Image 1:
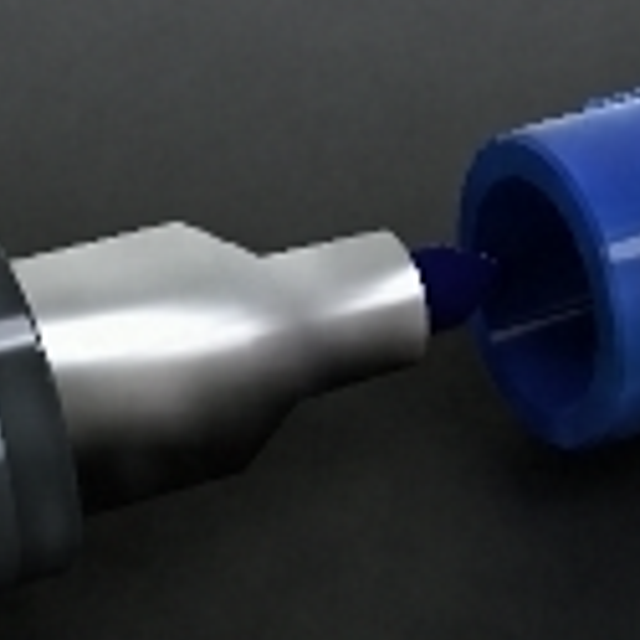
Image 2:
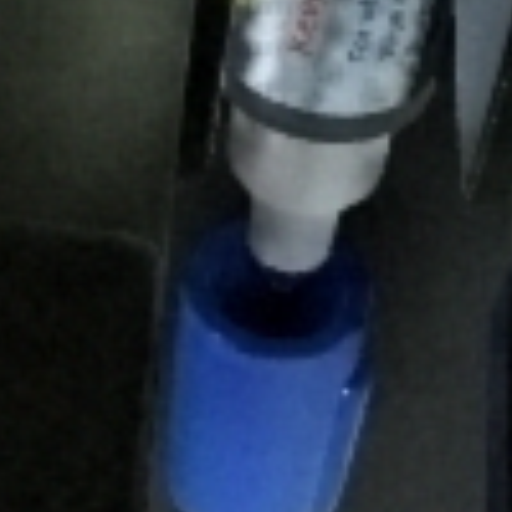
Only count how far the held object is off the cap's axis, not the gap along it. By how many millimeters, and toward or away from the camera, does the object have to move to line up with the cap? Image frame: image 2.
2.0 mm away from the camera.
